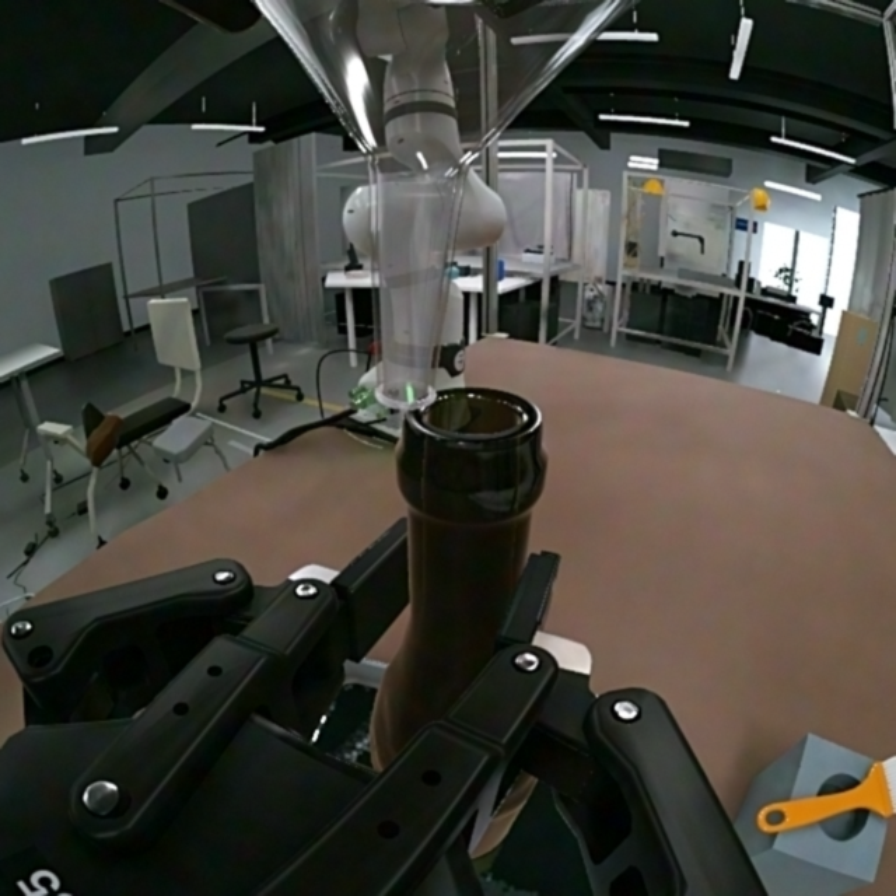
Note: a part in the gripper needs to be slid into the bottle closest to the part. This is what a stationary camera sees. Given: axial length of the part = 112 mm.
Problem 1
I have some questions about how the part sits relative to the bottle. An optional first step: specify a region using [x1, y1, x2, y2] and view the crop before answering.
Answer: [180, 220, 520, 560]
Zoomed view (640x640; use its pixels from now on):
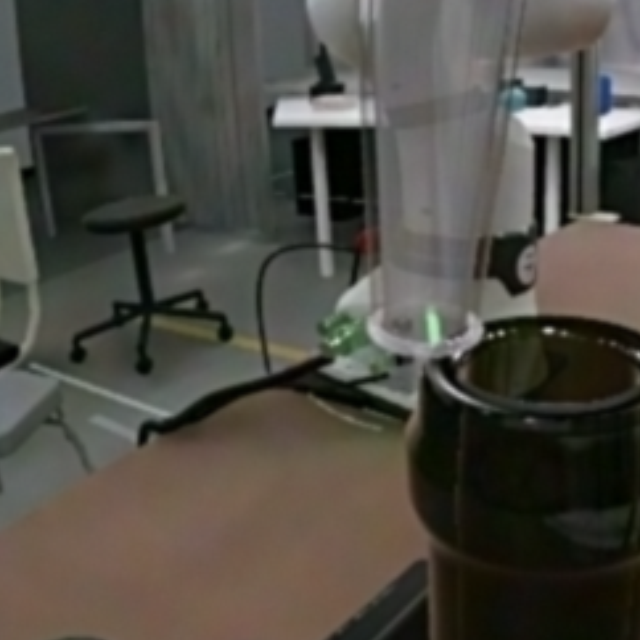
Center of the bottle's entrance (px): (552,361)
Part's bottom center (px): (424,334)
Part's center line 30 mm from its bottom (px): (438,48)
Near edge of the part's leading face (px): (420,360)
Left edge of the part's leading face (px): (366,331)
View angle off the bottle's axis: 66.0 degrees
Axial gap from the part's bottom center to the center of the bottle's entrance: 3.6 mm
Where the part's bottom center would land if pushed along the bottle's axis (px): (426,365)

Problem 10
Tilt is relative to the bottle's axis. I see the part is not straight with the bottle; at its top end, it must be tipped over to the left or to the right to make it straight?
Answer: It must be tipped to the left.

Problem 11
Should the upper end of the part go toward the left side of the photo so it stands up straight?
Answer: Yes

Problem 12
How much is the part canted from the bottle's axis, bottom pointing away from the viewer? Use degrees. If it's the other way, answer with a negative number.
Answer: 2.9
